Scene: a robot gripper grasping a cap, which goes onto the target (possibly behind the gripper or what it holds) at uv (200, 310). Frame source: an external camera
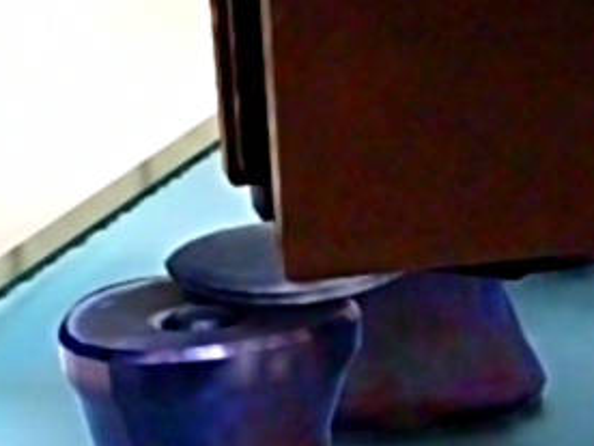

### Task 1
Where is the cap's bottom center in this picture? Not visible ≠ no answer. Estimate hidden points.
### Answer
(298, 267)
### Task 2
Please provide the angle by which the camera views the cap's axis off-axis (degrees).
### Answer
75°
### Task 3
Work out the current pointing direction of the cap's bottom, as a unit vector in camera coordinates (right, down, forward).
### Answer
[0.11, 0.96, 0.27]
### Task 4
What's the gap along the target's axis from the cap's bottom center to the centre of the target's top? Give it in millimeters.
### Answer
1.9 mm
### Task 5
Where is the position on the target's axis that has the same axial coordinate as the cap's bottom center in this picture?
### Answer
(198, 286)
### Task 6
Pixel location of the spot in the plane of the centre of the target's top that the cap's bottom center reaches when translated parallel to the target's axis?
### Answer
(300, 292)
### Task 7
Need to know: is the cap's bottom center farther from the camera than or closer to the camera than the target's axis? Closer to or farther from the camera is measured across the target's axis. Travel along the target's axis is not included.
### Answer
farther
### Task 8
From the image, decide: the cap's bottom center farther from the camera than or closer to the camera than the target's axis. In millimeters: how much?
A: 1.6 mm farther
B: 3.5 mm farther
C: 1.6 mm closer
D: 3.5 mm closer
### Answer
B
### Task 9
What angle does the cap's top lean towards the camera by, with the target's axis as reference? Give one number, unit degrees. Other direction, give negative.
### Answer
0
